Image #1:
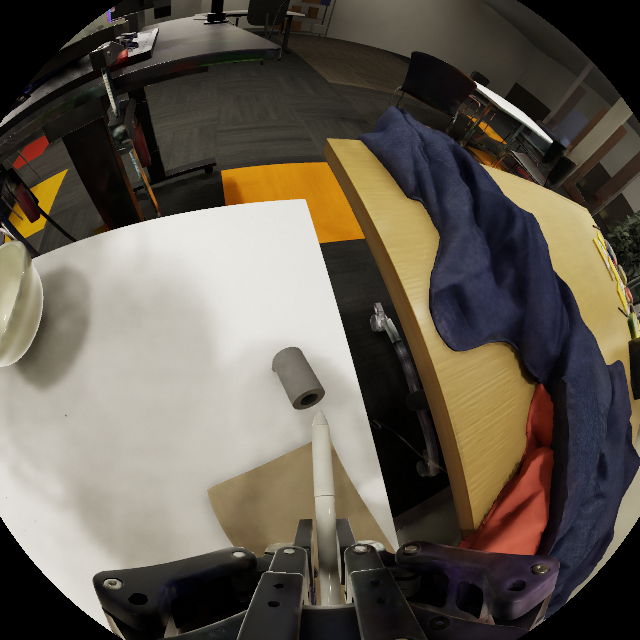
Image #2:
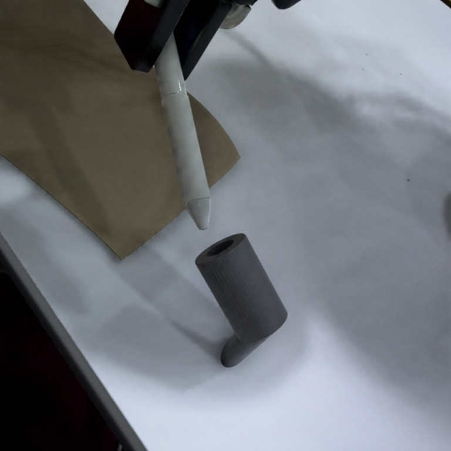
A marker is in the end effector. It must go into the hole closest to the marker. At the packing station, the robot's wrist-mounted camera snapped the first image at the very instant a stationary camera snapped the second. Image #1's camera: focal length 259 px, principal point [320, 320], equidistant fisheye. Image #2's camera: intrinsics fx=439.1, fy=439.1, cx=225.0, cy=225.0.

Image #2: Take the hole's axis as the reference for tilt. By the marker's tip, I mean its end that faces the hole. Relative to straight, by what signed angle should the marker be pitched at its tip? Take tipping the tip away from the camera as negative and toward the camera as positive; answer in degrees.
-17°

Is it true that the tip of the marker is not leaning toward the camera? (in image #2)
No

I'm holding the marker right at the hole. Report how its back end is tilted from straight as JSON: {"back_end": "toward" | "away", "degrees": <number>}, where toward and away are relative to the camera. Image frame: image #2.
{"back_end": "away", "degrees": 17}

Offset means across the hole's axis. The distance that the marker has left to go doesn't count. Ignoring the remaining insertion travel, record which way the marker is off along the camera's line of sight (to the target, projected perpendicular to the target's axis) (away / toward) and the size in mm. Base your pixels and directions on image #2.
Toward, 1.2 mm

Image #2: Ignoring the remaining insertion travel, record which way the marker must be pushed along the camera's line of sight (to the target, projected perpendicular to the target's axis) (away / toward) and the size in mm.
Away, 1.2 mm

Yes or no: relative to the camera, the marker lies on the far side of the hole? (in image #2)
No

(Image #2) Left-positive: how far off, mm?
2.0 mm

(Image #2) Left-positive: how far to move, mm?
-2.0 mm

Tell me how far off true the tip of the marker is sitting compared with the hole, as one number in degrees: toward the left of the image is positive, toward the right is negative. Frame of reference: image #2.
17°
